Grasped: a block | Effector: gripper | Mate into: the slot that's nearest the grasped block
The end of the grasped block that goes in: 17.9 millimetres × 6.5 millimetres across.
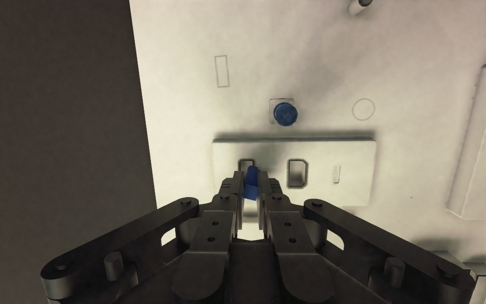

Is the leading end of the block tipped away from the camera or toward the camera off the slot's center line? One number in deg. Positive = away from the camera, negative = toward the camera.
+1

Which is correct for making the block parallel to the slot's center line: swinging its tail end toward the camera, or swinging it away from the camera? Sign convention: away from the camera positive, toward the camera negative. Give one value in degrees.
+1

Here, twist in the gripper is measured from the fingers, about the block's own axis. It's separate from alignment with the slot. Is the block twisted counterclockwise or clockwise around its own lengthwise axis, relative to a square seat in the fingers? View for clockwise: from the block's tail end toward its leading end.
Clockwise
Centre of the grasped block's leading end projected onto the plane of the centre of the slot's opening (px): x=250, y=176
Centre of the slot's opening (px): x=247, y=174
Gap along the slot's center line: 1 mm
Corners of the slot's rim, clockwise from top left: x=241, y=161, x=252, y=161, x=252, y=186, x=241, y=186
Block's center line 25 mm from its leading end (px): x=250, y=191

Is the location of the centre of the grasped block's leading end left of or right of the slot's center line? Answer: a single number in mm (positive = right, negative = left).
+3

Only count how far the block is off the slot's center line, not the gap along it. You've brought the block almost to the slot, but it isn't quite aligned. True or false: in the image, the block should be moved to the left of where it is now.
True
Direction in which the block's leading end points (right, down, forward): [0.03, -0.26, 0.96]
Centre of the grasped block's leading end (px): x=250, y=177

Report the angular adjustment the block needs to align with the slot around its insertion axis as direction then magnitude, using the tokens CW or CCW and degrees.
CCW 14

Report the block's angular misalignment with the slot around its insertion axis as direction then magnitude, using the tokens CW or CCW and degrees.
CW 14

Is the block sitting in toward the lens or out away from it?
out
